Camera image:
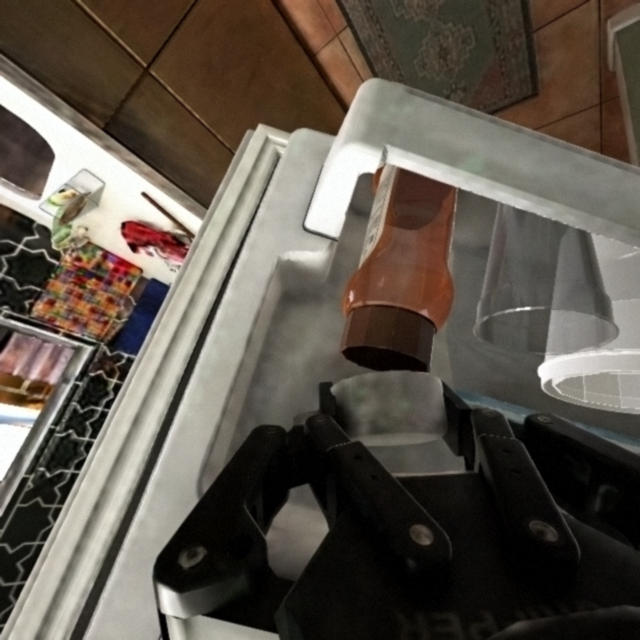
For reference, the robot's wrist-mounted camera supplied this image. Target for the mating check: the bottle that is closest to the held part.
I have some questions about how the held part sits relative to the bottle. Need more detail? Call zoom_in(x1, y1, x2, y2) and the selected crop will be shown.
zoom_in(320, 300, 520, 500)
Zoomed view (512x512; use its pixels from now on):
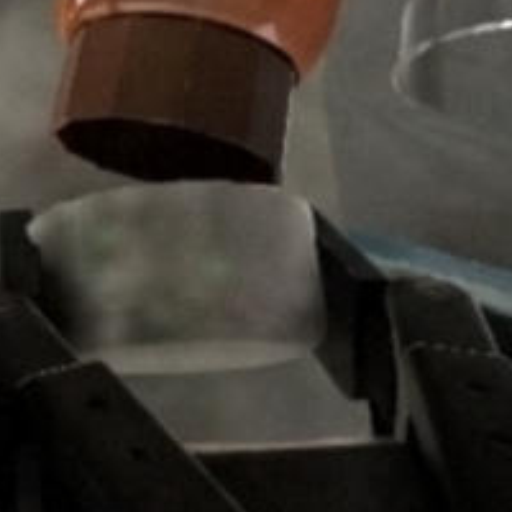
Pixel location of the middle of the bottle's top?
(160, 158)
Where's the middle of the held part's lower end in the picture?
(164, 226)
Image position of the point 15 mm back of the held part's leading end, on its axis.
(174, 306)
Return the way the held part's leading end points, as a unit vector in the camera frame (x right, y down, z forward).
[-0.02, -0.87, 0.49]
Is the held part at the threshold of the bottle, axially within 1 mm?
No
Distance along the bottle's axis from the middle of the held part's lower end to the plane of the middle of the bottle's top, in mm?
14.2 mm
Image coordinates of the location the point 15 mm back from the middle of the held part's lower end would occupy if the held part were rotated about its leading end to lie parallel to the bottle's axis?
(150, 305)
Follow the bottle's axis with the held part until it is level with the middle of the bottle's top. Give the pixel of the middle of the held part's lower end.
(176, 157)
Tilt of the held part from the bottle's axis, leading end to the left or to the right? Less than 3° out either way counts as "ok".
Left
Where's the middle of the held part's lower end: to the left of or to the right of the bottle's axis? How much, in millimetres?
2.9 mm right
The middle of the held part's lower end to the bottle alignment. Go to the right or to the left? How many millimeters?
2.9 mm left
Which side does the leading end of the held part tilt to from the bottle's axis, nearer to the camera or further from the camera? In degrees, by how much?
6° further
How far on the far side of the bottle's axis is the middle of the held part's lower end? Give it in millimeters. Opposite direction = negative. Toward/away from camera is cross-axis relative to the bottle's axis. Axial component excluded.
-2.7
